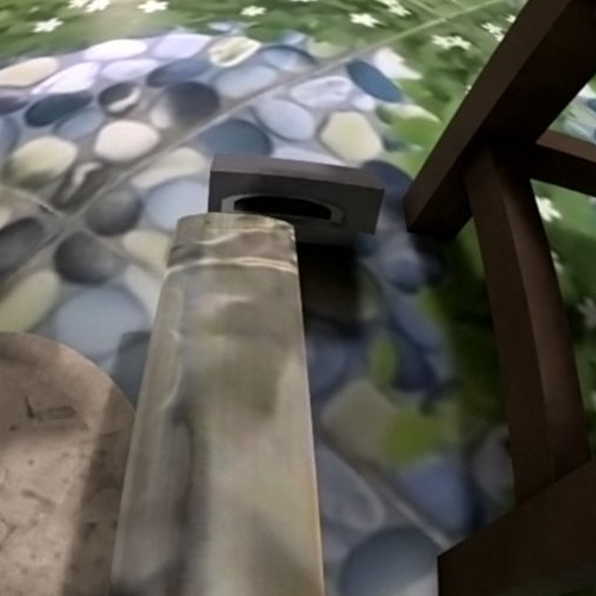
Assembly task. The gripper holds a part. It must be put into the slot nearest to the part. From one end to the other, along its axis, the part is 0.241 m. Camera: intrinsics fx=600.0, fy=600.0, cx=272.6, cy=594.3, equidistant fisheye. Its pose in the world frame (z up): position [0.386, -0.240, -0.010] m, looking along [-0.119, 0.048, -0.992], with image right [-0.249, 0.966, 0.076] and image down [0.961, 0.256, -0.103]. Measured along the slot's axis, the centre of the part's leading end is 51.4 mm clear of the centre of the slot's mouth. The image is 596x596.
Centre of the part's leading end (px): [235, 222]
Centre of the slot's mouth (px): [283, 206]
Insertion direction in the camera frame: [-0.03, -0.82, 0.57]
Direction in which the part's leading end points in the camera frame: [-0.02, -0.87, 0.49]
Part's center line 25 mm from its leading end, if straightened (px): [233, 244]
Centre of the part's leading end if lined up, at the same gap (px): [288, 242]
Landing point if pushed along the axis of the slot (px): [238, 189]
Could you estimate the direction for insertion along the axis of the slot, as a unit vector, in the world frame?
[-0.85, -0.21, -0.49]
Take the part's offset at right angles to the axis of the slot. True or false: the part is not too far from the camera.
True
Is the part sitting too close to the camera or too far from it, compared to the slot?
Too close
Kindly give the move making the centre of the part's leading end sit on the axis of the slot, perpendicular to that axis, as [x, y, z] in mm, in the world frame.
[-1.5, 22.0, -6.8]
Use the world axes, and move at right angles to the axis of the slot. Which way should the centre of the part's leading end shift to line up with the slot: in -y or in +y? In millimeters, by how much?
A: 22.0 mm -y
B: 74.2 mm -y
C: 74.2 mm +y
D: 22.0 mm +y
D
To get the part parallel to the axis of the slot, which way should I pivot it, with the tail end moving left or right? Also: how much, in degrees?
0.4 deg right
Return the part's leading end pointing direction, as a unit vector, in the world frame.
[-0.89, -0.22, -0.40]
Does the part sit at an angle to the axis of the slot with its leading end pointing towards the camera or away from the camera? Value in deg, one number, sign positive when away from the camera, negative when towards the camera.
-5.6
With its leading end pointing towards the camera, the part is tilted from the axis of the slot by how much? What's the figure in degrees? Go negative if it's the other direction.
5.6
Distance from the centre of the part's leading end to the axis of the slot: 23.1 mm
